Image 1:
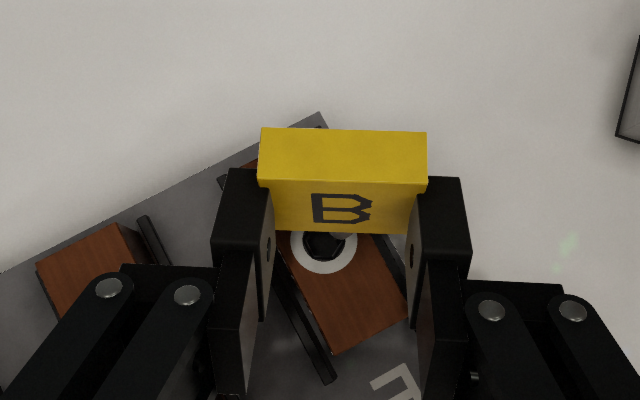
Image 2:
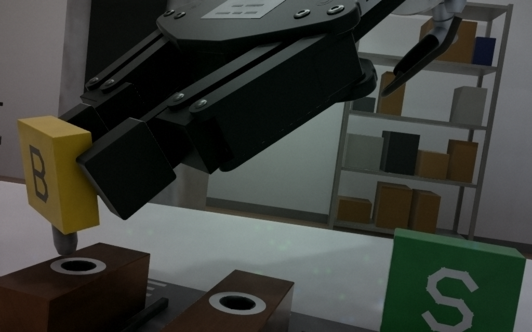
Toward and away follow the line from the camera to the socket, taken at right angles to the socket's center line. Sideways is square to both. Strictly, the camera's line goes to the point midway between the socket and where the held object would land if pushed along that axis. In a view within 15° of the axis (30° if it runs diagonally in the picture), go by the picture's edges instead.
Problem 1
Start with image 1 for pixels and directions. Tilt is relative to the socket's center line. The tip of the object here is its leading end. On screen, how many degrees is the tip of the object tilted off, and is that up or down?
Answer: 13°, down
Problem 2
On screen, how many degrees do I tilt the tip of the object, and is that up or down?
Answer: 13°, up
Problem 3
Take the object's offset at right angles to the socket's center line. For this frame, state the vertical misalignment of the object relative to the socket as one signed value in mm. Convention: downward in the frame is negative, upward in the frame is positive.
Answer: +2 mm
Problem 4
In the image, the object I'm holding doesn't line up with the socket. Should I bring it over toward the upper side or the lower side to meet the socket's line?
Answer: lower
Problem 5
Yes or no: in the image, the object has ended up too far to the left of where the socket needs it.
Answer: No
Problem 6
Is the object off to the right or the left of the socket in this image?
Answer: The right
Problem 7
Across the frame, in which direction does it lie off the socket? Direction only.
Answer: right
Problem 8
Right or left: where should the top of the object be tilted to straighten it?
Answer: right
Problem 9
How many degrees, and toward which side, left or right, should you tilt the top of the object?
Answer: 3 degrees, right
